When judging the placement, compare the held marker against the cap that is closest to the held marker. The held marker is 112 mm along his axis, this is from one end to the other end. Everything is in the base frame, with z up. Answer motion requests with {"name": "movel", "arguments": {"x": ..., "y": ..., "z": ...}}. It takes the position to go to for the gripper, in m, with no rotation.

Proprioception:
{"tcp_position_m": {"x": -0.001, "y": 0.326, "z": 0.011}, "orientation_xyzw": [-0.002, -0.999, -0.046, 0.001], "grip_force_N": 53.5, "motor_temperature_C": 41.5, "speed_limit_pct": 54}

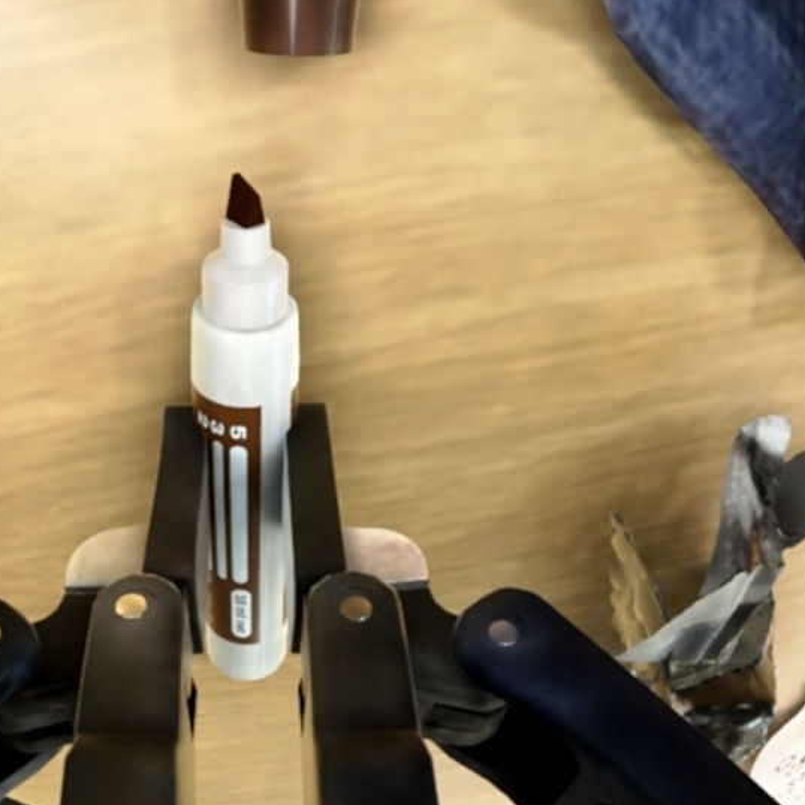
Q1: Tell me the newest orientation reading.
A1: [-0.002, -0.999, -0.046, 0.001]

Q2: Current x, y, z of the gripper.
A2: {"x": -0.001, "y": 0.326, "z": 0.011}
